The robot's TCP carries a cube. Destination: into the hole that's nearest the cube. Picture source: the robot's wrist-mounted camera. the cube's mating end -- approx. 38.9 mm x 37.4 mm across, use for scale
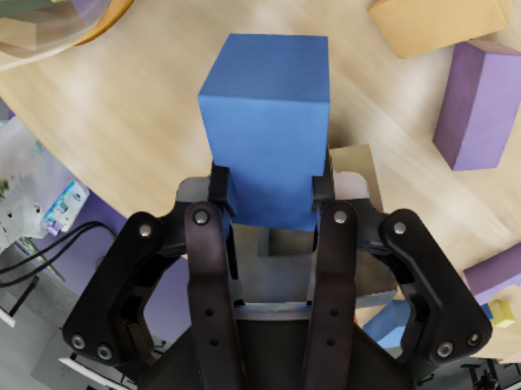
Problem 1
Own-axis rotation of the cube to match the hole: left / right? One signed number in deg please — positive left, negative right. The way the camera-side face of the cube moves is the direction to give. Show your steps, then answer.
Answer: Across its leading end, its midline runs from [239, 190] to [317, 196]
Matched to the hole, that would run from [239, 193] to [317, 193]
So it's rolled about 6° left
Answer: -6
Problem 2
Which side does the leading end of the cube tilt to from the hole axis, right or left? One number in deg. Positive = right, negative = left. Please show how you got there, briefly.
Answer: Leading end at [278, 194]
50 mm back along its center line: [273, 119]
If it were straight, that would be at [250, 128]
The difference has a component of 24.2 px right
At about 2.77 px/mm, that's 24.2 / 2.77 = 8.7 mm
Its rear end leans asin(8.7 / 50) = 10° that way, so its leading end points left
Answer: -10
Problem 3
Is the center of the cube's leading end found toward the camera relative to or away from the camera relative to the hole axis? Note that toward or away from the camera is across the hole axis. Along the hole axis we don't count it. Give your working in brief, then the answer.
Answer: Leading end at [278, 194], hole at [299, 215]
Gap along the axis ≈ 17.5 mm
Pushed straight in, it lands at [284, 209]
Its miss has a component of 10.9 px away from the camera
Scale that way ≈ 1.68 px/mm
Offset = 10.9 / 1.68 = 6.5 mm
Answer: Away
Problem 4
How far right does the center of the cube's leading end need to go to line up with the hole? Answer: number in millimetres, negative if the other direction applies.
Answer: 5.9
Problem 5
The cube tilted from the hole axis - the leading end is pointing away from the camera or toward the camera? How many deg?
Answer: Toward, 1°
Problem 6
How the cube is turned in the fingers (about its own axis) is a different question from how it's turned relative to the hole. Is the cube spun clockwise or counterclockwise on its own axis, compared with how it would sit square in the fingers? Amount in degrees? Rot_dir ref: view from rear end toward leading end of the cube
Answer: Clockwise, 7°
